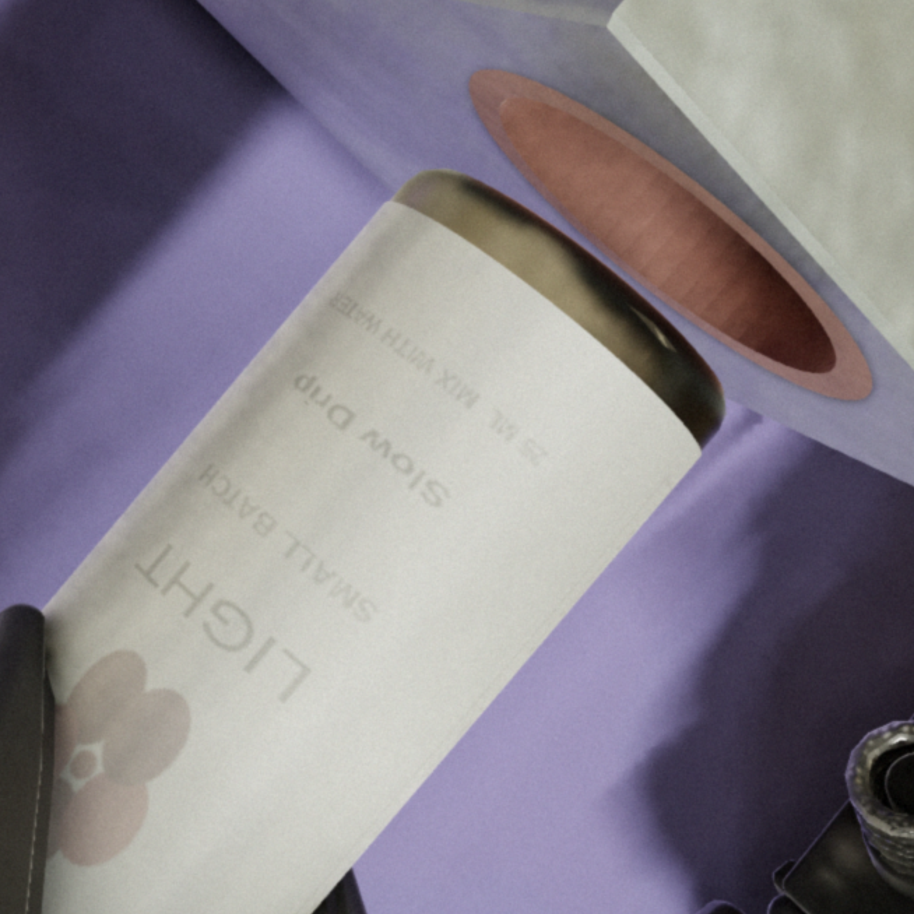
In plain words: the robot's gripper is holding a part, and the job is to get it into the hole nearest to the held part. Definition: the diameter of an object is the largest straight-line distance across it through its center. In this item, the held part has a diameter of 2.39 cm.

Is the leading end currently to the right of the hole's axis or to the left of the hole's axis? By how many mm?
1.9 mm left
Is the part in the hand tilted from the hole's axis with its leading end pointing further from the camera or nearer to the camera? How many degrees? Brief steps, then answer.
If it were straight, the part would be seen about 80° from end-on
It's seen about 81° from end-on
Its rear end leans 81 - 80 = 1° further from the camera, so its leading end points nearer to the camera
Answer: 1 degree nearer
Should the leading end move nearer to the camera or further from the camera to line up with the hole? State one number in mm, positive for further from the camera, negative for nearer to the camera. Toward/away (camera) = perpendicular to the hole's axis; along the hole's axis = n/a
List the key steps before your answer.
Leading end at (579, 281), hole at (661, 236)
Gap along the axis ≈ 5.4 mm
Pushed straight in, it lands at (638, 213)
Its miss has a component of 3.9 px nearer to the camera
Scale that way ≈ 3.78 px/mm
Offset = 3.9 / 3.78 = 1.0 mm
Answer: +1.0
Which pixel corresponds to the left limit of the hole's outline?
(500, 105)
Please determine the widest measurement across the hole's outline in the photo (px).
423
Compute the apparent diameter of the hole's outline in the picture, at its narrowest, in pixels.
95
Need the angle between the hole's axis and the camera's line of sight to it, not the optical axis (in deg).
77
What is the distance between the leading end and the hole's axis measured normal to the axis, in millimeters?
2.2
